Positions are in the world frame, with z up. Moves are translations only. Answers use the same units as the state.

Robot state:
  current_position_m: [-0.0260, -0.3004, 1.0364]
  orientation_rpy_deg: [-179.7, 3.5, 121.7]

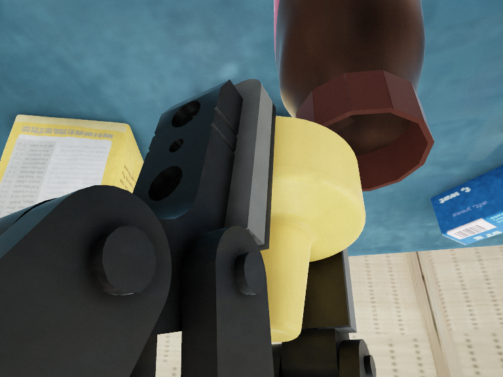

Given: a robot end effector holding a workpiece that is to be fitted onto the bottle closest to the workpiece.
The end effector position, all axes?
[-0.0260, -0.3004, 1.0364]
